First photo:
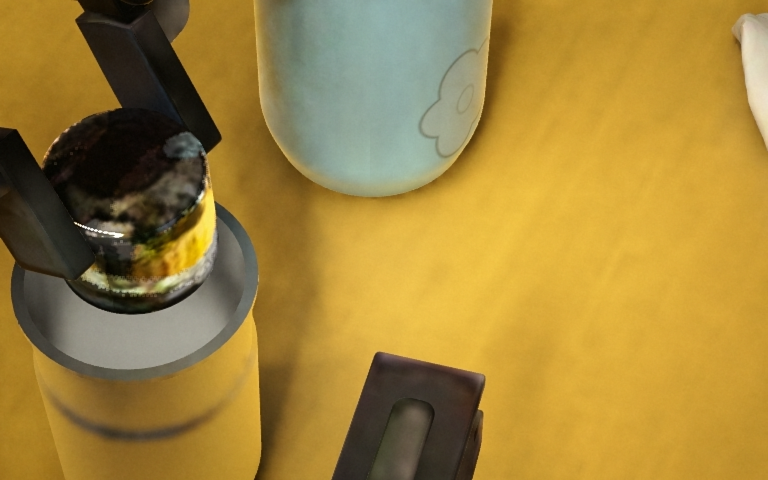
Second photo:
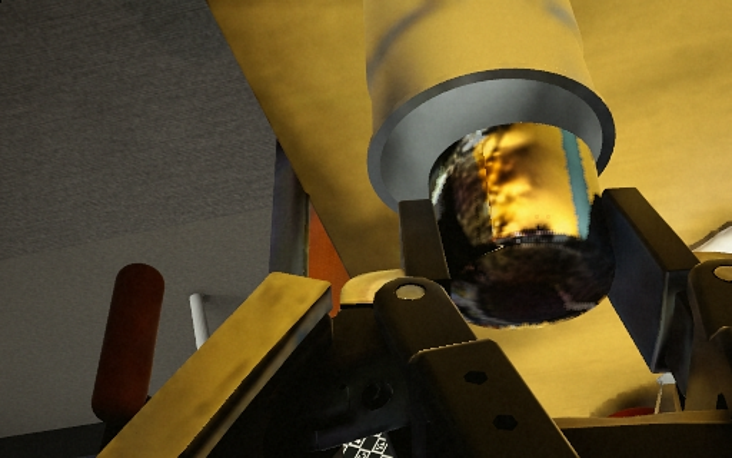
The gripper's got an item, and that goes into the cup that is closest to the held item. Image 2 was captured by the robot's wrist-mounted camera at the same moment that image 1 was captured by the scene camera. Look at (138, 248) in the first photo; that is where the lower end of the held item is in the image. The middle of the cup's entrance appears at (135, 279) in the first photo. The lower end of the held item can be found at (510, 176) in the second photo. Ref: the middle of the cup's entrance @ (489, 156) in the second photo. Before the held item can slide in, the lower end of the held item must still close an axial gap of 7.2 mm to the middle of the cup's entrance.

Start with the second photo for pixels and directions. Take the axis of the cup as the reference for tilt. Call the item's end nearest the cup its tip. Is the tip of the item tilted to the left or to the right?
The tip is tilted to the right.
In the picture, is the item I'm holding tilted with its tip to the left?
No
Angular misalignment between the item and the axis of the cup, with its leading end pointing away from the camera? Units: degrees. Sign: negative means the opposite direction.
1
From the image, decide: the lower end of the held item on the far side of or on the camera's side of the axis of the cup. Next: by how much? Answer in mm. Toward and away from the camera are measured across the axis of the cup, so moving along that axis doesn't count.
Camera's side, 0.4 mm
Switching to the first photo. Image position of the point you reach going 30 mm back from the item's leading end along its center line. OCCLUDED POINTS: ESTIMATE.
(120, 170)
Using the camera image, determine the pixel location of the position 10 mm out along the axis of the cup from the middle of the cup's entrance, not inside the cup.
(131, 253)
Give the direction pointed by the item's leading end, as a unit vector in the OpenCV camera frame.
[0.02, 0.57, 0.82]
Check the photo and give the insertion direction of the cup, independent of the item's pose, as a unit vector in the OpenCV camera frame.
[-0.01, 0.61, 0.79]
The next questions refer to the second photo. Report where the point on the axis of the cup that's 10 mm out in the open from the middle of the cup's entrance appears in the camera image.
(495, 190)
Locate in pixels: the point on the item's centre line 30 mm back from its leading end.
(524, 289)
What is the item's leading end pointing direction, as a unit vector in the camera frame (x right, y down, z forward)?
[0.00, -0.81, 0.58]
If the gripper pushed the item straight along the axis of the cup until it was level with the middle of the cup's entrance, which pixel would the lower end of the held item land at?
(505, 152)
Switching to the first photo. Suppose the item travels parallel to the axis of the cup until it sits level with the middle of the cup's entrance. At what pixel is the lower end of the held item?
(141, 266)
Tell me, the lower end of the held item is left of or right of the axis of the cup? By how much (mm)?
Right, 2.0 mm
